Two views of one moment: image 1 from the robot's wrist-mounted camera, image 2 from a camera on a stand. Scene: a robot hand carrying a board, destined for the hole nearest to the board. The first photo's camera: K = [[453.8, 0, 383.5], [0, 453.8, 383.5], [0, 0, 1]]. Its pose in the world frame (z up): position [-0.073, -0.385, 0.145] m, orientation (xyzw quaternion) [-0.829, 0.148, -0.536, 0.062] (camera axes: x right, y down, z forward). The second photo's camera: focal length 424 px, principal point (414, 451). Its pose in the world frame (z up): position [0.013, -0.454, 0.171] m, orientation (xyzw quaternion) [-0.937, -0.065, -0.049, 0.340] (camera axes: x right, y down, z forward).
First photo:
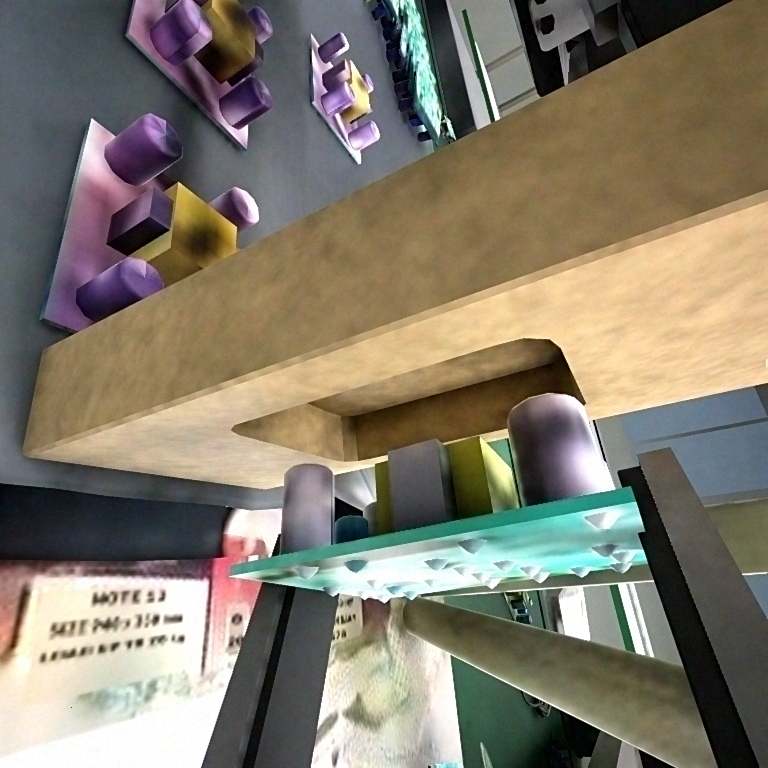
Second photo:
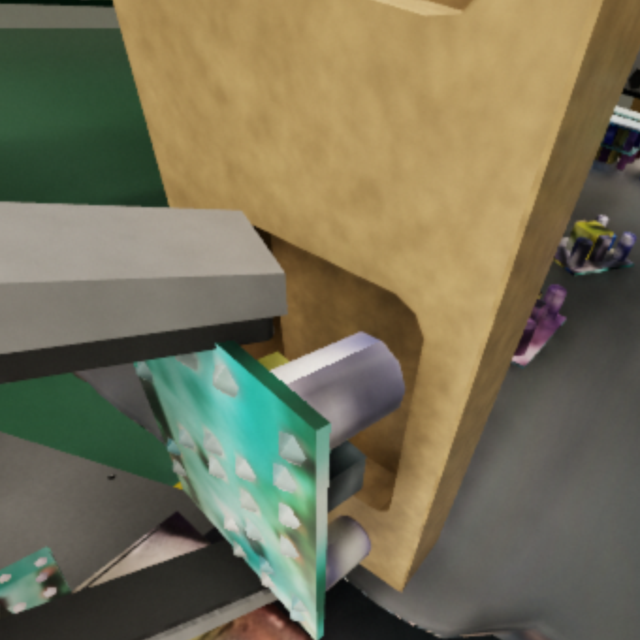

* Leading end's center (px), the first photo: (448, 466)
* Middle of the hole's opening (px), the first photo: (415, 419)
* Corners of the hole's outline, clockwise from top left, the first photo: (215, 429), (555, 327), (588, 410), (347, 463)
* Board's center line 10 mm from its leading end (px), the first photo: (456, 525)
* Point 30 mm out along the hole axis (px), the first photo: (441, 618)
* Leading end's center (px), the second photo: (313, 421)
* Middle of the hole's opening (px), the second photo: (316, 390)
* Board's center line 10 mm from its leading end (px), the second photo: (260, 450)
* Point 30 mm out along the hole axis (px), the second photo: (172, 500)
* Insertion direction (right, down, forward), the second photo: [0.54, -0.60, 0.59]
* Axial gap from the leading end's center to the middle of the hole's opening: 7.6 mm
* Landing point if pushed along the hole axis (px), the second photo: (343, 397)
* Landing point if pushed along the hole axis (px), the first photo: (441, 423)

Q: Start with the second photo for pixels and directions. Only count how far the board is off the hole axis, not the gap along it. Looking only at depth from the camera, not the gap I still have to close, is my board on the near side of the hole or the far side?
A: It's on the near side.

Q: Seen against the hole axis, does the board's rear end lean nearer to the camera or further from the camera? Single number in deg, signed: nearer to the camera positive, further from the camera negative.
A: -3

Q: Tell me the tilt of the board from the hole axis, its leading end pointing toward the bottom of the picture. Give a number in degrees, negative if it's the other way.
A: +9

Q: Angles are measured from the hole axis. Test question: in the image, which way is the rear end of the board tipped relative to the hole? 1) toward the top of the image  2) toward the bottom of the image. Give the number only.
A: 1

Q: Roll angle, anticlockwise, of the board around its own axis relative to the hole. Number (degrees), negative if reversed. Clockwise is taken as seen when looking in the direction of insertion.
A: 0

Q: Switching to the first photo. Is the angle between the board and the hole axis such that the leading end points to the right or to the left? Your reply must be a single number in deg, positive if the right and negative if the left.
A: +1

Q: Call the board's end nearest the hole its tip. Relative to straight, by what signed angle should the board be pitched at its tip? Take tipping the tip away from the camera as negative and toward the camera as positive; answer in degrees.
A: +10°
